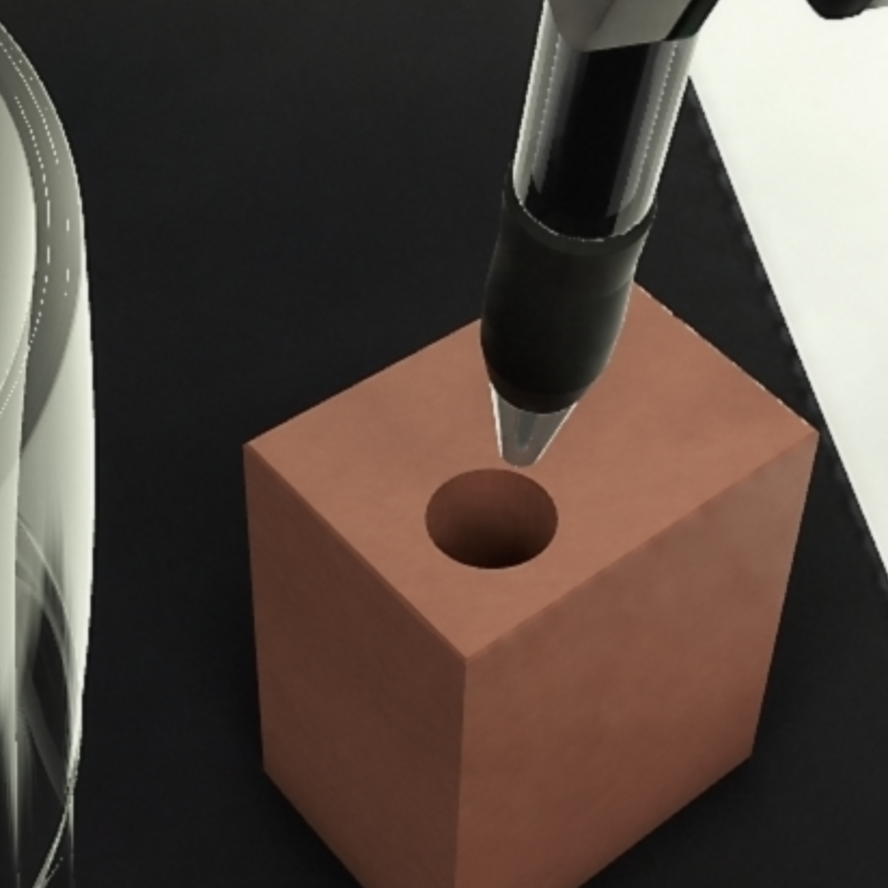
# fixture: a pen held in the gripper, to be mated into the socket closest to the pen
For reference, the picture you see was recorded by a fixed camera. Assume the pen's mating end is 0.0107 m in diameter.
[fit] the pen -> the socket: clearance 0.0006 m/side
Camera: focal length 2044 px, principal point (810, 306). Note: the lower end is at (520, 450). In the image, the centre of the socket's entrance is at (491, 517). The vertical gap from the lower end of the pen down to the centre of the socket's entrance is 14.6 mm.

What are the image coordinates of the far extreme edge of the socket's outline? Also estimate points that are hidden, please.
(495, 468)
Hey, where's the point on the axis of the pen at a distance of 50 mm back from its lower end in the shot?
(606, 89)
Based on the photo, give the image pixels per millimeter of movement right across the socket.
11.1
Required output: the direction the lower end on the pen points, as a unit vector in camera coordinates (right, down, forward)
[-0.23, 0.53, 0.82]
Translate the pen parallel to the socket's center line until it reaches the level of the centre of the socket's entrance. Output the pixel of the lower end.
(512, 560)
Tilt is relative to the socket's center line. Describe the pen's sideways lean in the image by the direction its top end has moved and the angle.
Right, 4°
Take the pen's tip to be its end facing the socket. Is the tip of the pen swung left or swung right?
It's swung left.
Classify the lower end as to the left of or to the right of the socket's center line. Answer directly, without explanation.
Right
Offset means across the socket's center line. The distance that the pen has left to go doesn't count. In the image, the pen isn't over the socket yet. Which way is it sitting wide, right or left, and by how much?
Right, 2.1 mm
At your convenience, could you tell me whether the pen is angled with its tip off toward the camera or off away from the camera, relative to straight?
Away
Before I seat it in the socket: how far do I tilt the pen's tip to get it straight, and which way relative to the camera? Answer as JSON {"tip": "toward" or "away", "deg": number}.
{"tip": "toward", "deg": 14}
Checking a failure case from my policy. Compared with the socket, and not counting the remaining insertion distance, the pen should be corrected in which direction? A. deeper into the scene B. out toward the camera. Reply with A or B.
A
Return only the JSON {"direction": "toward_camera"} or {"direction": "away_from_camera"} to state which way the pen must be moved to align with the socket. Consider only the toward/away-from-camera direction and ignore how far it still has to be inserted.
{"direction": "away_from_camera"}
